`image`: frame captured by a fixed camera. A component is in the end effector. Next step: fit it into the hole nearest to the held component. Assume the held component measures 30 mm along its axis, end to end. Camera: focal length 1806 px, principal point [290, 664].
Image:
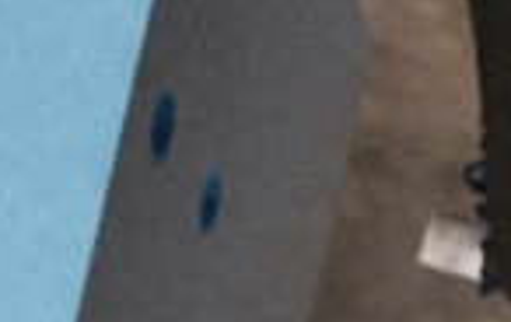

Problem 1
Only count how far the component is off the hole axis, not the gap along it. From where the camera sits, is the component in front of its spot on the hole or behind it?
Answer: behind
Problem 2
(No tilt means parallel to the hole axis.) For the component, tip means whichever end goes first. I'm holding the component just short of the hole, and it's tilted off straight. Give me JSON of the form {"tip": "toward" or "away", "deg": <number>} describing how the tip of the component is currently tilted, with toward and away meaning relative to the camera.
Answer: {"tip": "toward", "deg": 7}
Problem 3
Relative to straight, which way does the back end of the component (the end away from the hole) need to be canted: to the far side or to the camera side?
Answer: Camera side
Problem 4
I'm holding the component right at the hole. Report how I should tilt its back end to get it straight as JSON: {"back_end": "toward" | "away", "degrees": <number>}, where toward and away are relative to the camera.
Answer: {"back_end": "toward", "degrees": 7}
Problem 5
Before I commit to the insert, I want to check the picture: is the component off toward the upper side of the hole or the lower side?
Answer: It's off toward the upper side in the picture.
